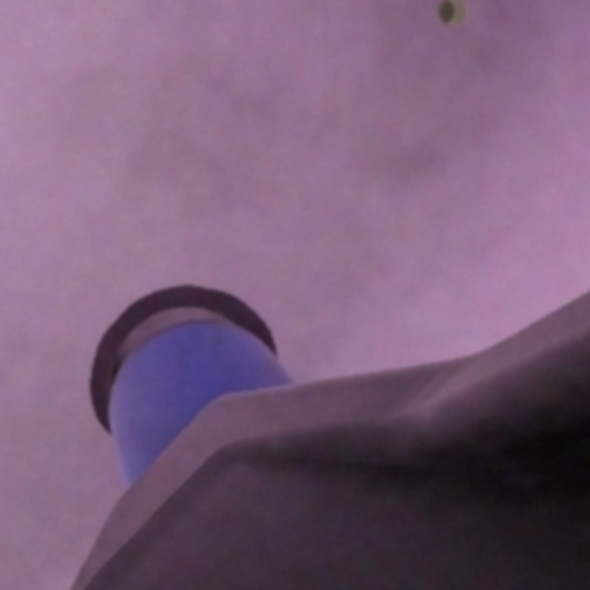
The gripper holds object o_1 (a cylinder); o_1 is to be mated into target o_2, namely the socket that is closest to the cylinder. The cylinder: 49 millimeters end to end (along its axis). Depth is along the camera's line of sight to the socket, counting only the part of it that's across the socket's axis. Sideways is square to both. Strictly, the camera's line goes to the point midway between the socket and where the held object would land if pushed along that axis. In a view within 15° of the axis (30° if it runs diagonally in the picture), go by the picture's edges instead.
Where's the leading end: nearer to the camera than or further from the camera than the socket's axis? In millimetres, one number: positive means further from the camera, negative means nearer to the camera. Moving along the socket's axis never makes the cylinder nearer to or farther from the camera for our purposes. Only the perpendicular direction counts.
-8.3
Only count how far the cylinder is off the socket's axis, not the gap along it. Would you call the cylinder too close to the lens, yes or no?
Yes
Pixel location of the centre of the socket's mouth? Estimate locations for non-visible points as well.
[184, 379]
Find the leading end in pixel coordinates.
[199, 407]
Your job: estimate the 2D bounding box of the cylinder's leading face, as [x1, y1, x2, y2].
[108, 318, 288, 494]
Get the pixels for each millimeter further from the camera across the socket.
8.2
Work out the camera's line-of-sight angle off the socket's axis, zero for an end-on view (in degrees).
19°
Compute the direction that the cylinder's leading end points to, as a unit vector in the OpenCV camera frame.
[-0.12, -0.12, 0.99]
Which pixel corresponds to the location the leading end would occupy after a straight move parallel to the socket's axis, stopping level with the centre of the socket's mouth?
[153, 317]
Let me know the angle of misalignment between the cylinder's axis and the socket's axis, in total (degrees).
1°
